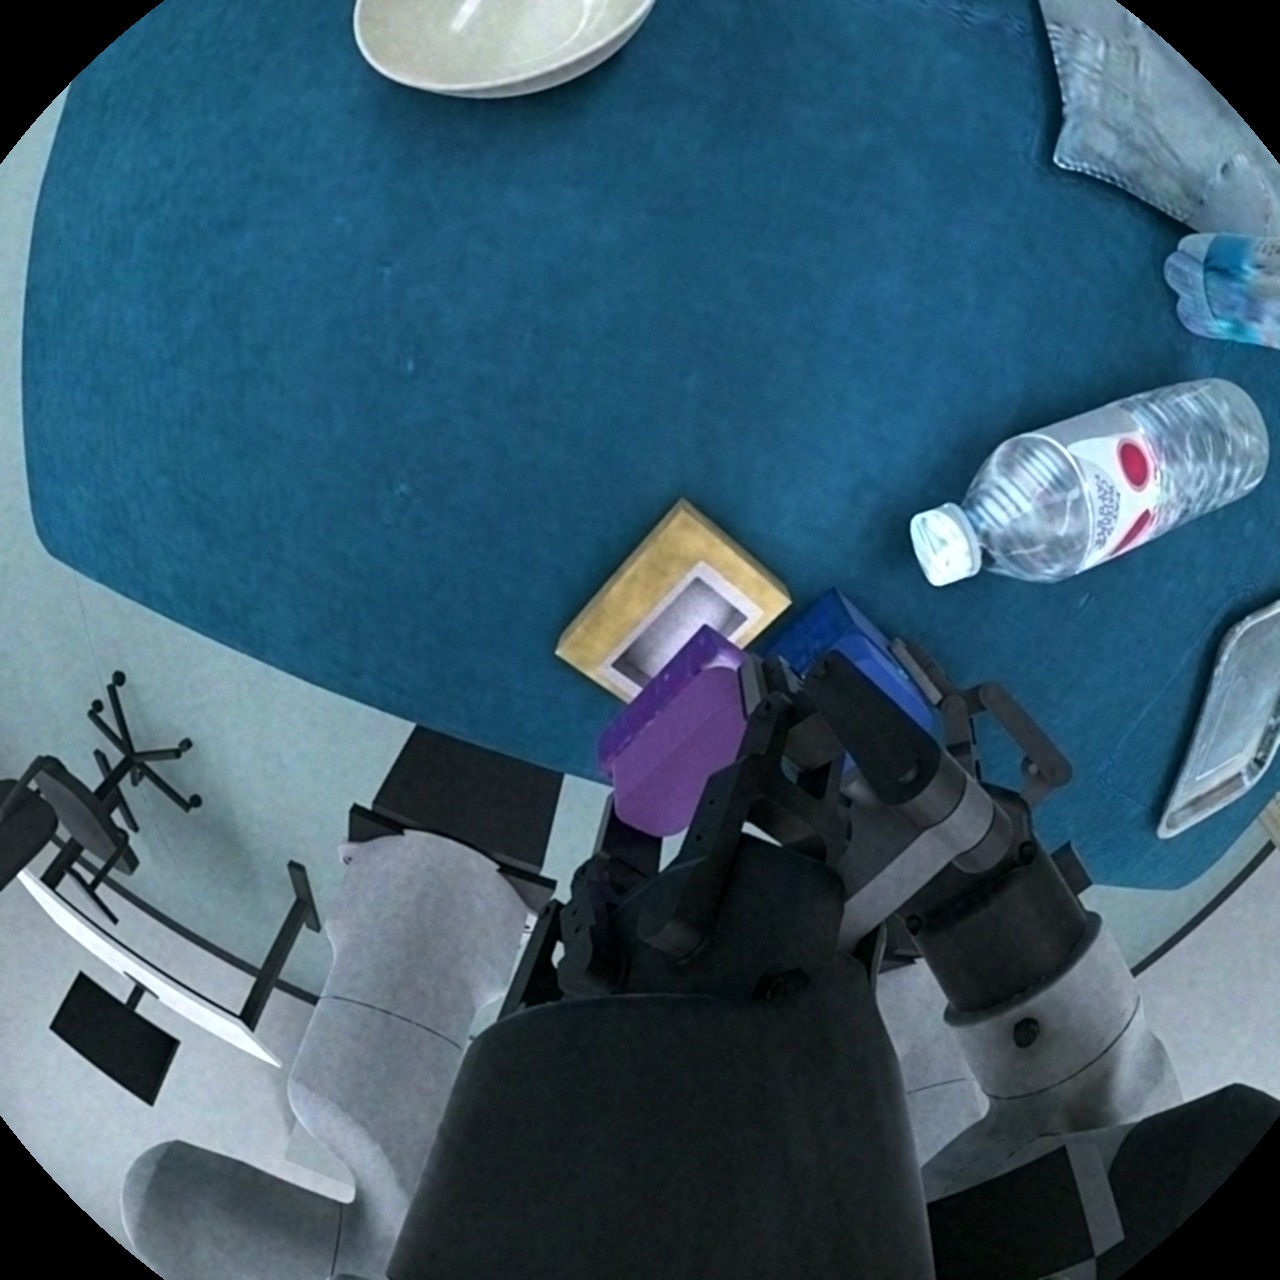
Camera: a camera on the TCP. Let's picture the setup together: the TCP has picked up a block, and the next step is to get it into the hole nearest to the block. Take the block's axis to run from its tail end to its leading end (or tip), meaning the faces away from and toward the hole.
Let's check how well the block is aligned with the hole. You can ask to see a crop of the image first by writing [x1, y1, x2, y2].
[430, 390, 880, 840]
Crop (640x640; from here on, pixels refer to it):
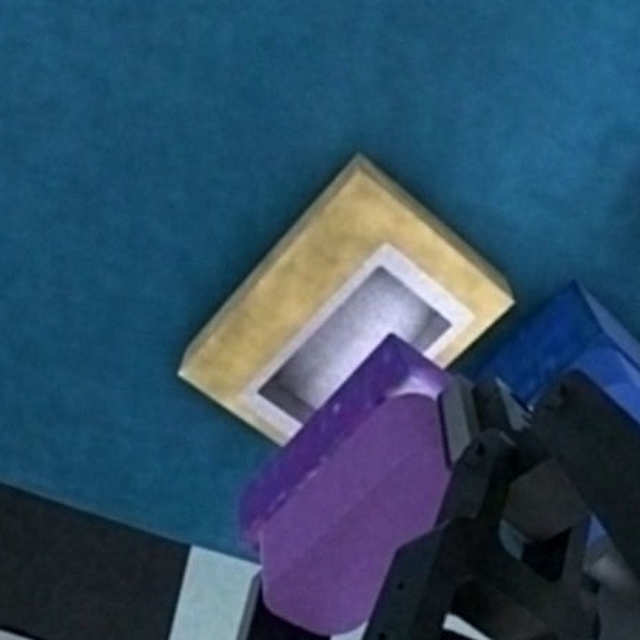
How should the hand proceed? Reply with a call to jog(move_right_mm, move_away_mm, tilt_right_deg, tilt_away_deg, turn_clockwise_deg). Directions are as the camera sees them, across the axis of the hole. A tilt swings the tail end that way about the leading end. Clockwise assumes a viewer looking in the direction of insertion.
jog(-1.1, 8.8, -8, 1, 0)
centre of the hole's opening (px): (352, 359)
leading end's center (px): (355, 448)
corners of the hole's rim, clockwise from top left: (379, 263), (453, 324), (327, 442), (255, 392)
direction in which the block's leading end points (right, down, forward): [-0.08, -0.48, 0.87]
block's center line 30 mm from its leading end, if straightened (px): (354, 527)
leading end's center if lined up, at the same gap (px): (351, 474)
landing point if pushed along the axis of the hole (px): (355, 336)
